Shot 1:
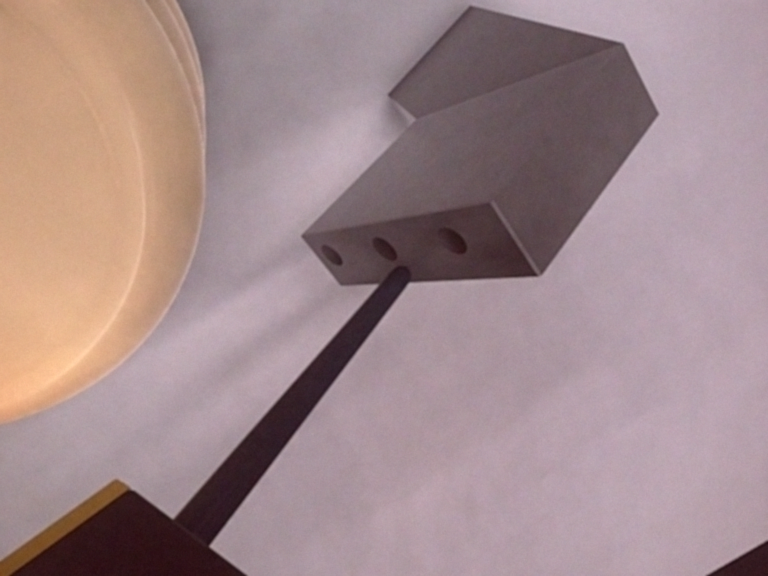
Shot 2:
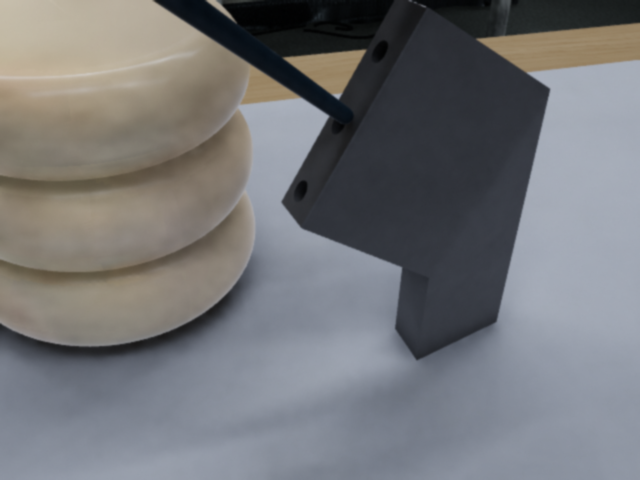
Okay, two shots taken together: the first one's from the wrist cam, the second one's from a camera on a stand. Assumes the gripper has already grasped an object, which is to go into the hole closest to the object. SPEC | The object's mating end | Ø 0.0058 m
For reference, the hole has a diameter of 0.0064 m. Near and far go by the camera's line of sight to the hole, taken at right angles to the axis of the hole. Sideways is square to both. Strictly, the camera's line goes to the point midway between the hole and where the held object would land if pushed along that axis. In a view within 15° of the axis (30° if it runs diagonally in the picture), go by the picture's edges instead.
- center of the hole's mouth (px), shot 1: (384, 249)
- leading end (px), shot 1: (406, 270)
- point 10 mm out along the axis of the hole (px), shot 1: (355, 281)
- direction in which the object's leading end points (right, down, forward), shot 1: [0.54, -0.65, 0.54]
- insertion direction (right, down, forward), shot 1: [0.59, -0.68, 0.43]
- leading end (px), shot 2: (350, 119)
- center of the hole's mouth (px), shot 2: (338, 123)
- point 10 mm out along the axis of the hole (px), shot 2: (309, 108)
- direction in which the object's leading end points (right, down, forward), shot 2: [0.74, 0.41, 0.53]
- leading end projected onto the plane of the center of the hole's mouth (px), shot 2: (352, 120)
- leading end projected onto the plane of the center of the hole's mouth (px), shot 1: (407, 268)
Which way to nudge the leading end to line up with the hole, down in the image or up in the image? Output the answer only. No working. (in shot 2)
down
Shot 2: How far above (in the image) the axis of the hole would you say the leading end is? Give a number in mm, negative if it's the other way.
2
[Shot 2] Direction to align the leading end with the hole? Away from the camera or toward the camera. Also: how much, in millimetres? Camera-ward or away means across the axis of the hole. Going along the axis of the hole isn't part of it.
away, 6 mm
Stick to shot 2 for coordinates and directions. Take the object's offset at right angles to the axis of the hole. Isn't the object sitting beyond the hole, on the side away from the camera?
No
